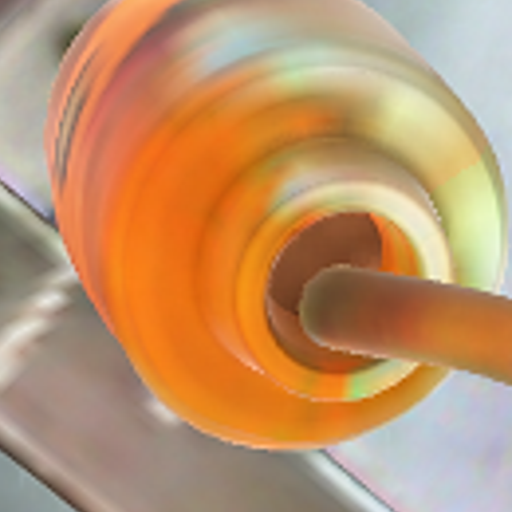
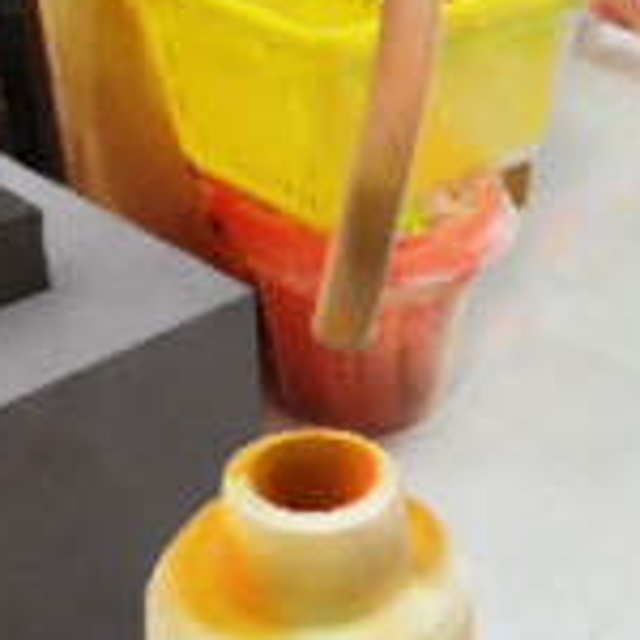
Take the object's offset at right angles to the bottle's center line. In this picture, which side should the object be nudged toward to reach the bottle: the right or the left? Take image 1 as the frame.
It should be nudged toward the right.
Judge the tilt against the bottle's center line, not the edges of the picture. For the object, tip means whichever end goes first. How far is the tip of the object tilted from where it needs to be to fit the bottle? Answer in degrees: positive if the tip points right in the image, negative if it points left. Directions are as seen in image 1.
-10°
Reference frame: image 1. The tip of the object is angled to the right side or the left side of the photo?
It is angled to the left side.
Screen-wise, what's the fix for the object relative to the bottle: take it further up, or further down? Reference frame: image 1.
Take it further down on the screen.
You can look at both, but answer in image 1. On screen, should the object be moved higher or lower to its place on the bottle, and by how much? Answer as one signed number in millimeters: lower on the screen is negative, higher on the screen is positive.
-3.4 mm
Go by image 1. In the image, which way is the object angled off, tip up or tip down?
Tip down
